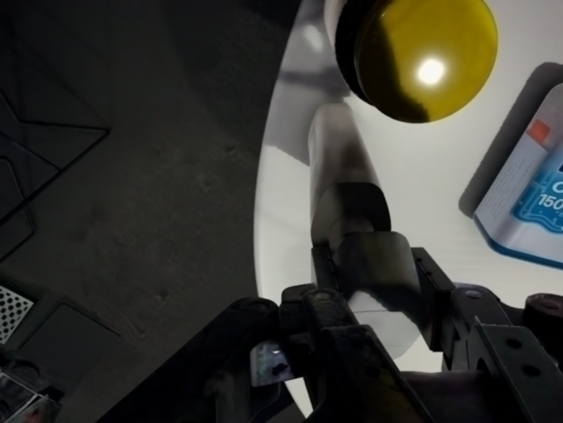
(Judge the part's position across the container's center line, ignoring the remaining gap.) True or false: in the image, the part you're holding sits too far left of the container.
False
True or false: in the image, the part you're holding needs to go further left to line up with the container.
True
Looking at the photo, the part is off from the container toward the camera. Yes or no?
No
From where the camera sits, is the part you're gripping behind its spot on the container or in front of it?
Behind
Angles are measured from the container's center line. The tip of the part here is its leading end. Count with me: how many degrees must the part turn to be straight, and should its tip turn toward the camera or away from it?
11 degrees, away from the camera.
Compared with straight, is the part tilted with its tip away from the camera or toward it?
It's tilted with its tip toward the camera.
